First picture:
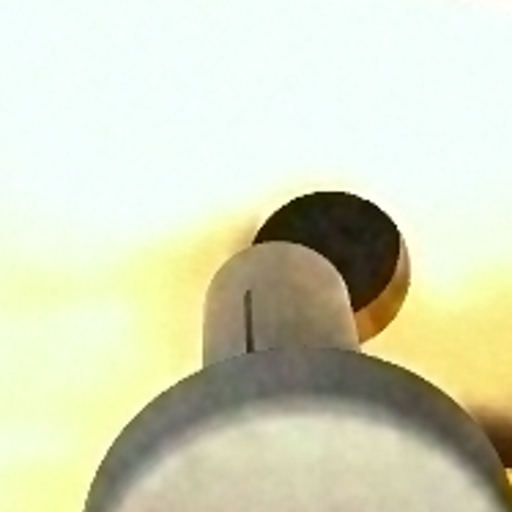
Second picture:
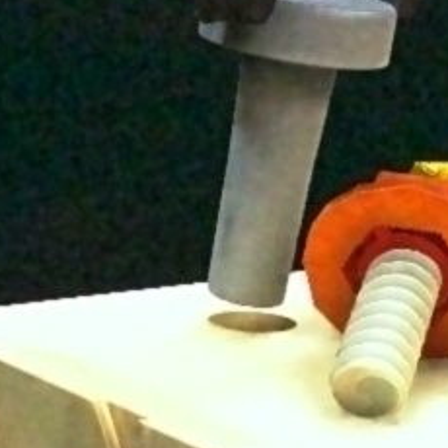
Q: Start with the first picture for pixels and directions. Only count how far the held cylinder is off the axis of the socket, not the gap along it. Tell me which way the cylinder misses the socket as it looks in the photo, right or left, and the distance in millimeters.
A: Left, 5.4 millimeters
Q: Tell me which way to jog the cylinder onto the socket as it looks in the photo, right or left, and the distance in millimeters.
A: Right, 5.4 millimeters
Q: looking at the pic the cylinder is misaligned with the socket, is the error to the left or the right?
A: to the left
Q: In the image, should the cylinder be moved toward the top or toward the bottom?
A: Top
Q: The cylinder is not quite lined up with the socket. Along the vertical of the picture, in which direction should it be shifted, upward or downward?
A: Upward
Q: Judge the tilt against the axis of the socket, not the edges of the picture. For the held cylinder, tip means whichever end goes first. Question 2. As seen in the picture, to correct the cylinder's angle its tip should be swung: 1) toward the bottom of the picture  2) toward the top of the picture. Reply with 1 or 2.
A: 1
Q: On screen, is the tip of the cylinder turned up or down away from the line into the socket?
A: up
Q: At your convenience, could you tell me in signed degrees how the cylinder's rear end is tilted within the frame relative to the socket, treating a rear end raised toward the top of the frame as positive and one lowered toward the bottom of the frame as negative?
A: -8°
